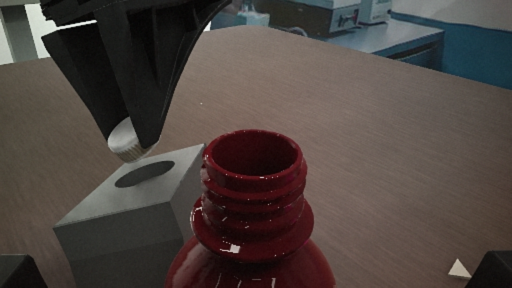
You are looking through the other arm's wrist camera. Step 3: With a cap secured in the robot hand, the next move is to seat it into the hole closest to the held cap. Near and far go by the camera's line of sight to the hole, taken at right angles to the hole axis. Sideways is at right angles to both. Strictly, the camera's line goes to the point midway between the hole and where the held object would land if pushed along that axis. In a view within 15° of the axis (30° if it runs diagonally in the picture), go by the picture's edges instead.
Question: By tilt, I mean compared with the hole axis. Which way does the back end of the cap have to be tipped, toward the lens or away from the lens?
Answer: Away from the lens
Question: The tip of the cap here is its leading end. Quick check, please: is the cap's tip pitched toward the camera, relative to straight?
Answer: No
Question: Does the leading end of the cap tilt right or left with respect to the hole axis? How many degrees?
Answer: 21° right
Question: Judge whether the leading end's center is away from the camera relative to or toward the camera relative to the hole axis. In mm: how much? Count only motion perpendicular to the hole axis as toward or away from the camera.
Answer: Can't tell exactly from this view: probably between 22.0 mm away and 32.0 mm away. I'd look again from closer, or from another side.
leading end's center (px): (141, 145)
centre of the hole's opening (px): (145, 173)
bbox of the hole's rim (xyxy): [114, 160, 174, 187]
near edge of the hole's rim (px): (148, 181)
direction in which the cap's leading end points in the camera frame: [0.45, 0.65, 0.62]
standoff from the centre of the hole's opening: 11.7 mm
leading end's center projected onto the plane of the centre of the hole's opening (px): (147, 161)
